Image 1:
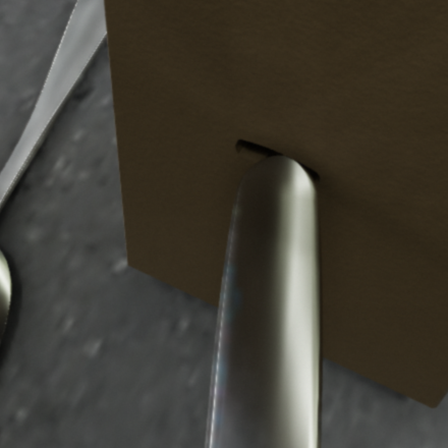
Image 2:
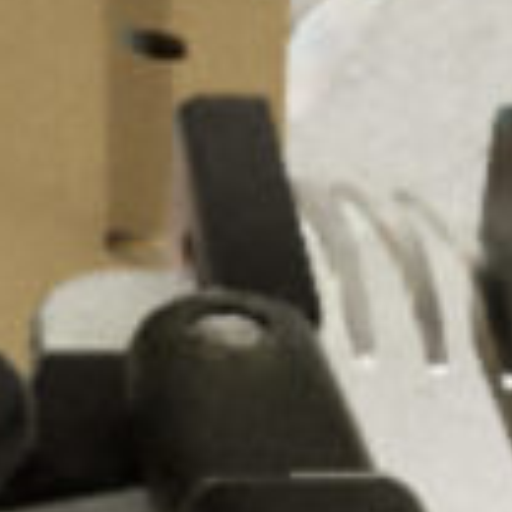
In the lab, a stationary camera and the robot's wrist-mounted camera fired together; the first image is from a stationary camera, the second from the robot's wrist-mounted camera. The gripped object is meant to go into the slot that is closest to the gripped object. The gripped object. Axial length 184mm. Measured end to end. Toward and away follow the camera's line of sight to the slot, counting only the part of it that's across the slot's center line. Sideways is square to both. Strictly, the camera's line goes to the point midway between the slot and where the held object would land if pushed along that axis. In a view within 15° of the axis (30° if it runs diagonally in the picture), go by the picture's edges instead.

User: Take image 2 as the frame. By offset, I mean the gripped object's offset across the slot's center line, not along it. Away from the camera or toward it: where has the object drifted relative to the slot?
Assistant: Toward it
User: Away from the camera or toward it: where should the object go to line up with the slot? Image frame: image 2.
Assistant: Away from it
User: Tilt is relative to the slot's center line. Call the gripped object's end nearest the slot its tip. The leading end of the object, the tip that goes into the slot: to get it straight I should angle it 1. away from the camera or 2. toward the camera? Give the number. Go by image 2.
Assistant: 2
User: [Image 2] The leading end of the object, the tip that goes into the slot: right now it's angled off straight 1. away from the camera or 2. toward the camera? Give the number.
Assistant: 1
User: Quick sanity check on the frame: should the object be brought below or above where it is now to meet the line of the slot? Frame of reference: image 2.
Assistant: Above
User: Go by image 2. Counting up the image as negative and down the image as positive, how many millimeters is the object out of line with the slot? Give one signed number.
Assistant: +1.8 mm
